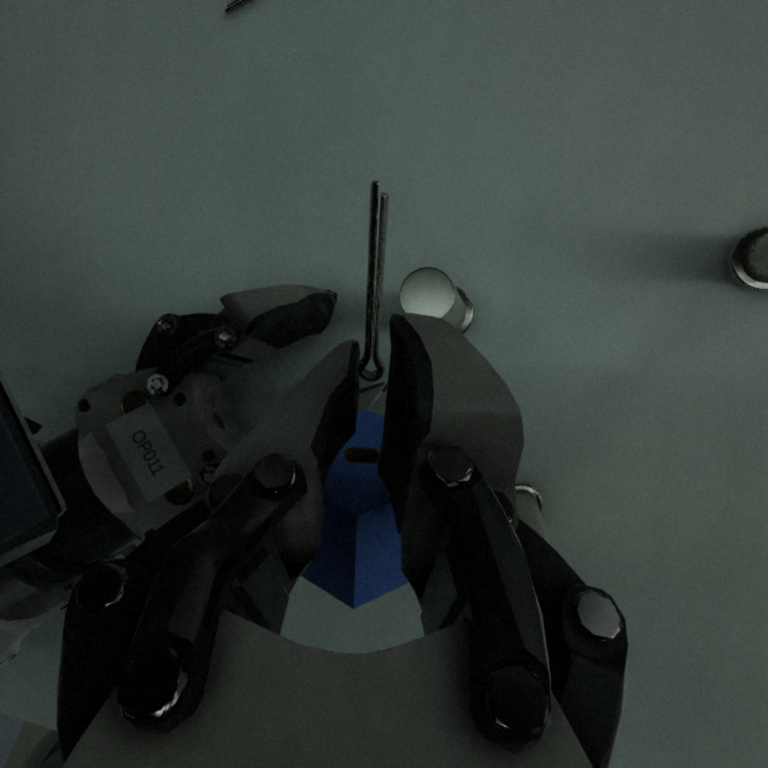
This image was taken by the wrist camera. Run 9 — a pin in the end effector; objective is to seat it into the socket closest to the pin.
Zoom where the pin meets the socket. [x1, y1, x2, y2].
[240, 280, 490, 530]
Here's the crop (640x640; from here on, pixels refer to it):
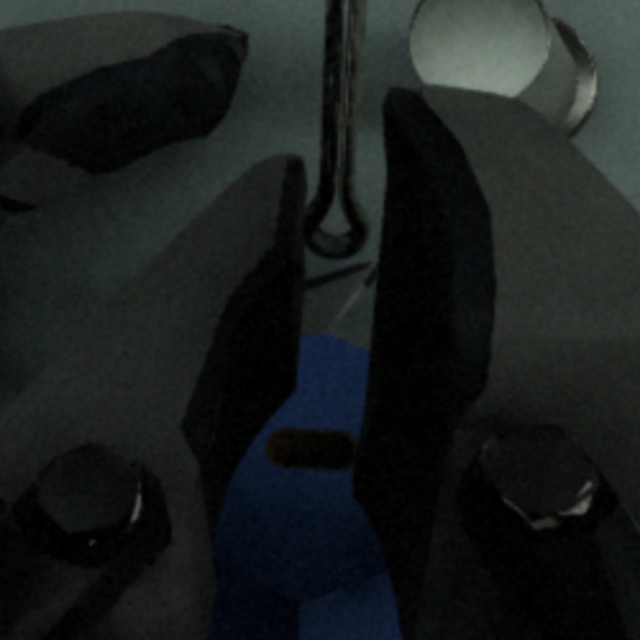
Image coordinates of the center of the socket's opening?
(313, 449)
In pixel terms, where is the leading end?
(333, 256)
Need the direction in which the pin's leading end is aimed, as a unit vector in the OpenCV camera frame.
[-0.06, 0.79, 0.60]
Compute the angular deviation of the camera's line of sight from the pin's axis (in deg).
53
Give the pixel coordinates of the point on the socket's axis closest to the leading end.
(321, 241)
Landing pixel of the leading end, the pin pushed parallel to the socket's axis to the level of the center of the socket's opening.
(323, 465)
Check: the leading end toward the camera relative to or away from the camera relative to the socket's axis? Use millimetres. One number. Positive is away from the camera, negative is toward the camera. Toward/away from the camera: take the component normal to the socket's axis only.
-3.0
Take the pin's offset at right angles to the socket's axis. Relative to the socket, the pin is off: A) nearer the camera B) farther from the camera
A
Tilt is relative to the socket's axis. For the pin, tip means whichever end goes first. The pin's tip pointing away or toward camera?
away
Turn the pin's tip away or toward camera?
toward
